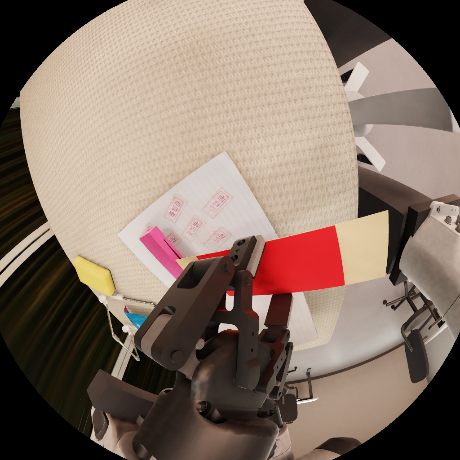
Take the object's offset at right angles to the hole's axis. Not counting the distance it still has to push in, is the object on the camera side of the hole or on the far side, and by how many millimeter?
On the far side, 6.5 mm.
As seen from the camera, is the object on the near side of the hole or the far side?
far
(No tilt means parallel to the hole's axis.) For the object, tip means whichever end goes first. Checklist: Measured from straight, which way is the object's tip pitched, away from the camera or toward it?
The tip is pitched 6° toward the camera.
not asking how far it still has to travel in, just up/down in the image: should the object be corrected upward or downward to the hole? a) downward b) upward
b
